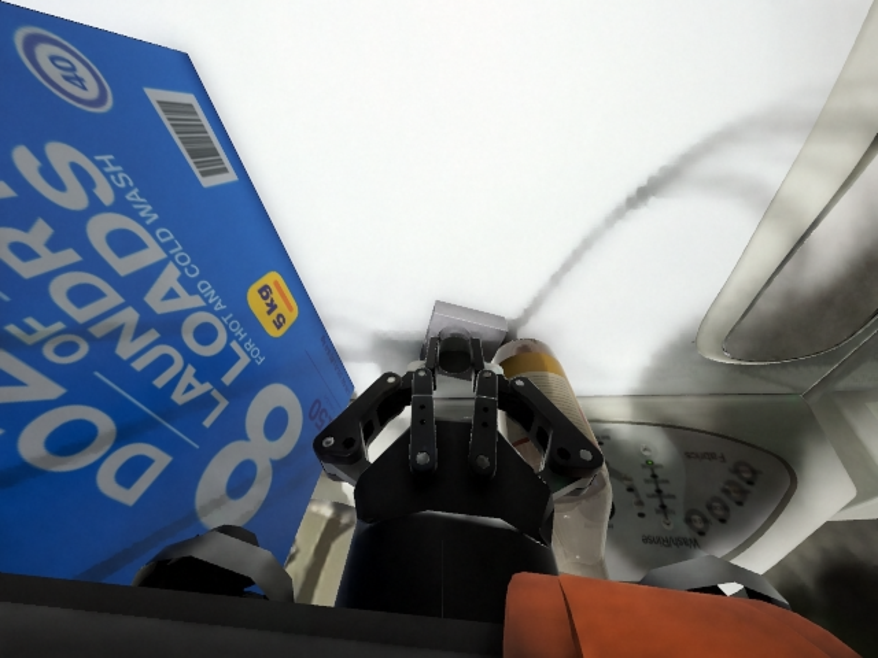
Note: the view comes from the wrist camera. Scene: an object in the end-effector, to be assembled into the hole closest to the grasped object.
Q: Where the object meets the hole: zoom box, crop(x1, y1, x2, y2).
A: crop(390, 280, 530, 420)
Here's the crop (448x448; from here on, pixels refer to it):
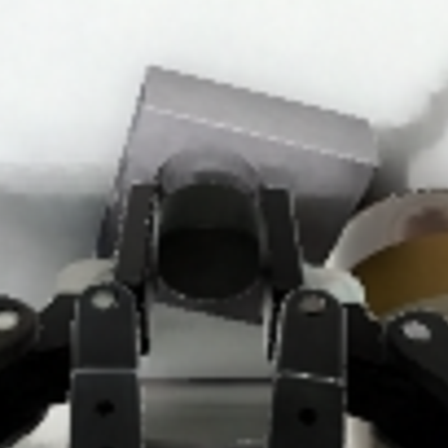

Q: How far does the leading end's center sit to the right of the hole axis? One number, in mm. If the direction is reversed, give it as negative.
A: 0.4

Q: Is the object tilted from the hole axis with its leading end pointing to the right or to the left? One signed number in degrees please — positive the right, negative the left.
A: 0

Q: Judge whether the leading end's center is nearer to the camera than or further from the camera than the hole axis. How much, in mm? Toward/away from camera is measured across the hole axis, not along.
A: 2.2 mm nearer

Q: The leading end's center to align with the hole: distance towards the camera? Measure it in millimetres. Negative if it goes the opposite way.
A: -2.2

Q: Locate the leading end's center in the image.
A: [208, 223]

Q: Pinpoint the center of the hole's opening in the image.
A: [207, 190]

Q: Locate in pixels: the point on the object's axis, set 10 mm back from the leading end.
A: [208, 251]

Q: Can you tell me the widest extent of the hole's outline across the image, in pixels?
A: 108

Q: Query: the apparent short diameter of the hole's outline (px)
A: 83

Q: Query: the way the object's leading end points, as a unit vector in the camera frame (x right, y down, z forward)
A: [0.06, -0.64, 0.77]

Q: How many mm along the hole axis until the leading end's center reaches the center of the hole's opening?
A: 16.2 mm

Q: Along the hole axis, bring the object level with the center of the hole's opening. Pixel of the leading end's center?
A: [209, 183]

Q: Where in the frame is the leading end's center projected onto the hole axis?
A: [206, 229]
